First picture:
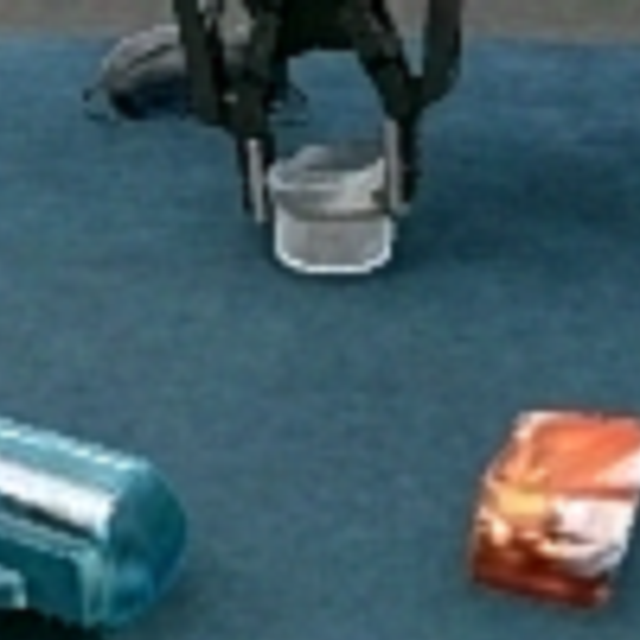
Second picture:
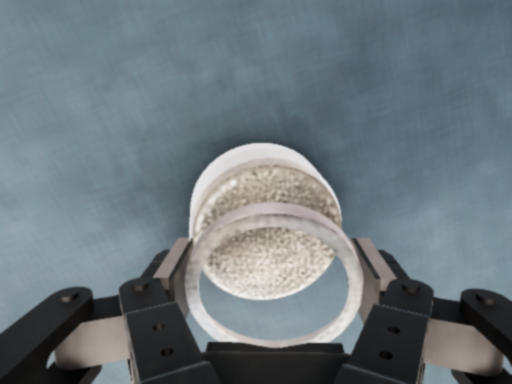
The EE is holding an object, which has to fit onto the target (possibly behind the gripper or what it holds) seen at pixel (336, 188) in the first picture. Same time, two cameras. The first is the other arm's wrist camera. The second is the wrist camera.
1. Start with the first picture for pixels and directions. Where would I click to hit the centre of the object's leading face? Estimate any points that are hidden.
(330, 182)

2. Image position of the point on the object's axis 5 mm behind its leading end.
(329, 170)

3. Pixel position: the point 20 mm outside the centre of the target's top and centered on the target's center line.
(337, 141)

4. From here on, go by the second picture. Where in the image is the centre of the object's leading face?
(272, 278)

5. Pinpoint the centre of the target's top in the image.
(269, 239)

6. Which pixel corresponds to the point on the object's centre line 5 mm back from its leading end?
(273, 287)

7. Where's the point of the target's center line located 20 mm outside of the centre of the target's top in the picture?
(279, 269)

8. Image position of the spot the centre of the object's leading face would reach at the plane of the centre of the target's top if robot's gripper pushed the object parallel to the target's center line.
(270, 268)

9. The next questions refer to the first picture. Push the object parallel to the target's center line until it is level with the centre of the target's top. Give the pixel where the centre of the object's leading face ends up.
(329, 197)

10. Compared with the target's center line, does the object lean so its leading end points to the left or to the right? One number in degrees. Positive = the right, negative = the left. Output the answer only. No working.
10

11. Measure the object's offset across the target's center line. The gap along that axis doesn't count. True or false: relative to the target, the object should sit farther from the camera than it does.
True

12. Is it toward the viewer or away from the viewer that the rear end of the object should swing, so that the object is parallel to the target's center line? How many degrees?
0°
